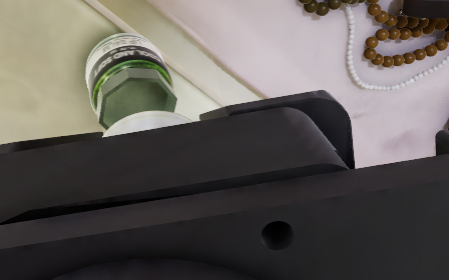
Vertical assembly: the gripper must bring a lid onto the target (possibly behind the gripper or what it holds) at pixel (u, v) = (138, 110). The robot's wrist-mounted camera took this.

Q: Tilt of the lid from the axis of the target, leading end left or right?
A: Right
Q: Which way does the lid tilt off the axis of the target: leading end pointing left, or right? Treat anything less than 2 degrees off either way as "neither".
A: Right
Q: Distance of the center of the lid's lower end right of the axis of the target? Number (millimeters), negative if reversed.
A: 0.3
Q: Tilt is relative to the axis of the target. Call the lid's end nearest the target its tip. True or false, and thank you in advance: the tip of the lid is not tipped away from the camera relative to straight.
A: True
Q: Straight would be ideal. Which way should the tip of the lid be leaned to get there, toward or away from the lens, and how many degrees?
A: Away from the lens, 5°
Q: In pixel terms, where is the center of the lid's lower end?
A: (152, 150)
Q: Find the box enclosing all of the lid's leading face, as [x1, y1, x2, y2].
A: [98, 109, 206, 185]
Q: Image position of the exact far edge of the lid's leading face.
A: (164, 183)
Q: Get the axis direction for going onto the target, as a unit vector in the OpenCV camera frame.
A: [-0.20, -0.51, 0.84]
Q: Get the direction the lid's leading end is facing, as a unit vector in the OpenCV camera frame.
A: [-0.06, -0.62, 0.78]
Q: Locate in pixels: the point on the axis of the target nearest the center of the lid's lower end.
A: (151, 151)
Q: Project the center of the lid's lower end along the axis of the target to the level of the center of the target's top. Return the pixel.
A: (138, 109)
